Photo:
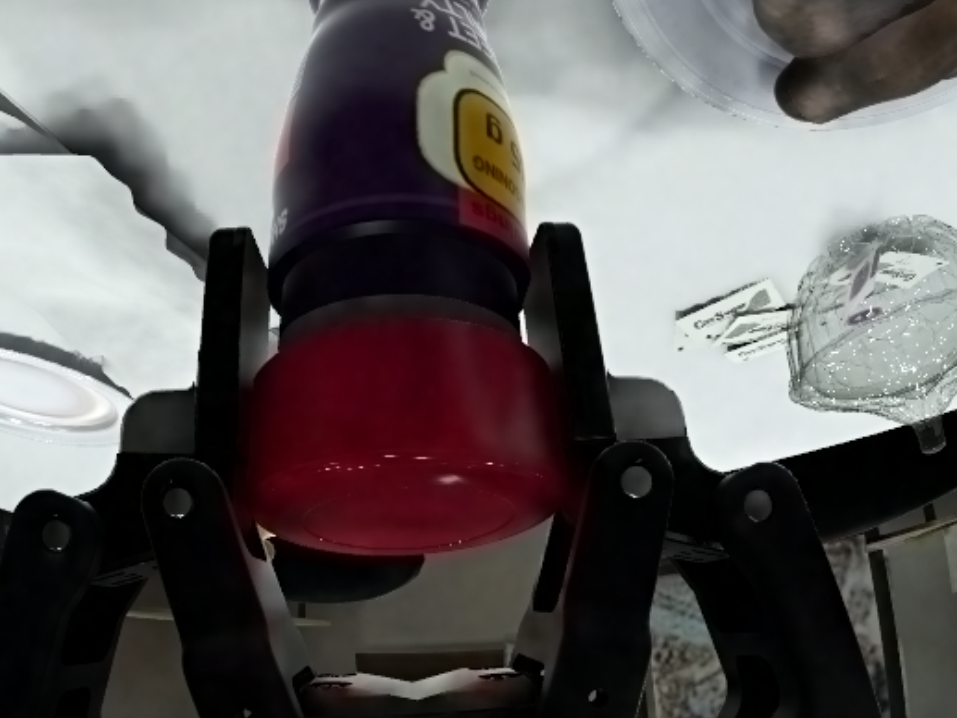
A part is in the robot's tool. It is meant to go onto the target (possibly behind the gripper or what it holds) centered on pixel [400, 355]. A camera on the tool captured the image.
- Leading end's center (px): (402, 401)
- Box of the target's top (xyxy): [278, 295, 520, 399]
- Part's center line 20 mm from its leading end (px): (408, 514)
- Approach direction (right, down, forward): [-0.04, -0.84, 0.53]
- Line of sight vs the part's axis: 63°
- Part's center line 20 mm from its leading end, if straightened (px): (404, 518)
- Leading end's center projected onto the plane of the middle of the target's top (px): (401, 356)
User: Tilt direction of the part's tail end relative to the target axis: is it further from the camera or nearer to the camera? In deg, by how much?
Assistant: Nearer, 6°
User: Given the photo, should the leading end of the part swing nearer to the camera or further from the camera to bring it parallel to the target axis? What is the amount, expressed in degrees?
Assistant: Nearer, 6°
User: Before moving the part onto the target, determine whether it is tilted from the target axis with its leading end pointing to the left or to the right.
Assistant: Left
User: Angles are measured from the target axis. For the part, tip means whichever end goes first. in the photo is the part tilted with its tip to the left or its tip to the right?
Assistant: left
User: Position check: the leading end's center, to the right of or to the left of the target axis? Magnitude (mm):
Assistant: Right, 0.3 mm
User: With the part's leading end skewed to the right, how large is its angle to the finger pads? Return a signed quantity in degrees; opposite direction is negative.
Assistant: 0
